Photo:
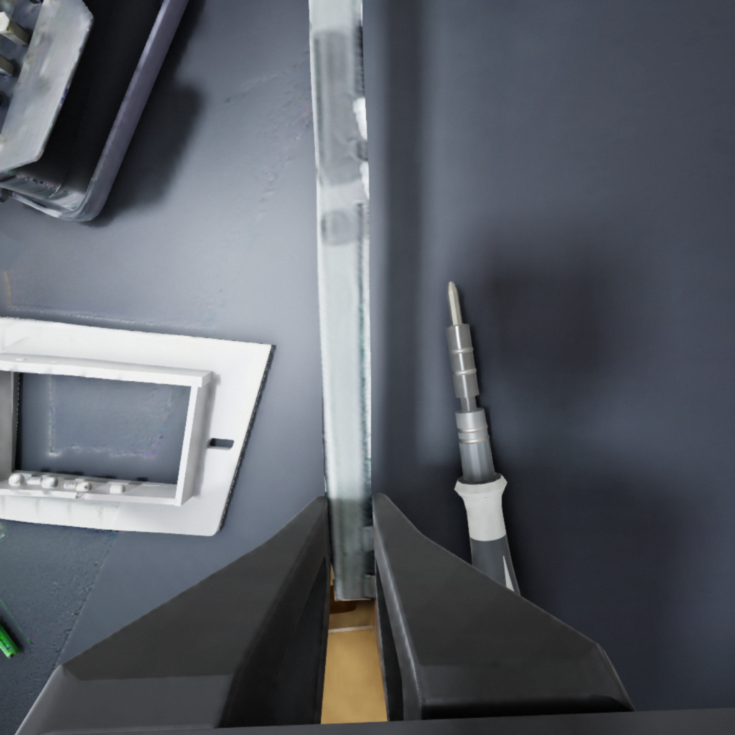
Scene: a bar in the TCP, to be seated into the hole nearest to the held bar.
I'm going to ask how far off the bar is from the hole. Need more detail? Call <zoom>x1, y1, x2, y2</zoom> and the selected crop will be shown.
<zoom>280, 430, 490, 640</zoom>
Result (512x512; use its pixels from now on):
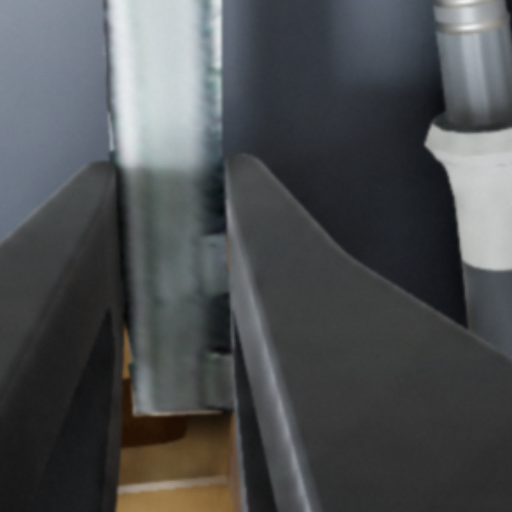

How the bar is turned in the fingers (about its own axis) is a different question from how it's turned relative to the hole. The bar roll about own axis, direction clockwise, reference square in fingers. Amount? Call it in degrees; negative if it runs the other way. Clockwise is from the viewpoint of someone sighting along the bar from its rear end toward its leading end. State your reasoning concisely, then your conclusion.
Across its leading end, its midline runs from (132, 388) to (233, 382)
Square in the fingers, that would run from (132, 387) to (233, 383)
So it's rolled about 2° counterclockwise
=> -2

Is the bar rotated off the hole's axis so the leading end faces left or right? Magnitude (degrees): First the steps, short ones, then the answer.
Leading end at (182, 385)
30 mm back along its center line: (171, 105)
If it were straight, that would be at (139, 101)
The difference has a component of 30.8 px right
At about 10.05 px/mm, that's 30.8 / 10.05 = 3.1 mm
Its rear end leans asin(3.1 / 30) = 6° that way, so its leading end points left
=> 6 deg left

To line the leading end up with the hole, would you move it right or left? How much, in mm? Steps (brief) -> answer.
Leading end at (182, 385), hole at (130, 410)
Gap along the axis ≈ 1.8 mm
Pushed straight in, it lands at (185, 402)
Its miss has a component of 55.9 px right
Scale that way ≈ 9.82 px/mm
Offset = 55.9 / 9.82 = 5.7 mm
=> 5.7 mm left

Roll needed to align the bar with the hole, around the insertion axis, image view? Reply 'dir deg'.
cw 6

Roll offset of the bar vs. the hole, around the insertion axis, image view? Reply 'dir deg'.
ccw 6

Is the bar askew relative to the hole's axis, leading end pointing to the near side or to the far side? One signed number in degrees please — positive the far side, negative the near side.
5

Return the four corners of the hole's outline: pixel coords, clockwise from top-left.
(81, 382), (195, 370), (184, 442), (57, 455)

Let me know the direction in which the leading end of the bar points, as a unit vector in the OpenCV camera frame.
[0.03, 0.99, 0.15]

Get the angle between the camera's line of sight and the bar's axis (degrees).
58

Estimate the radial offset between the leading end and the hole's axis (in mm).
5.7
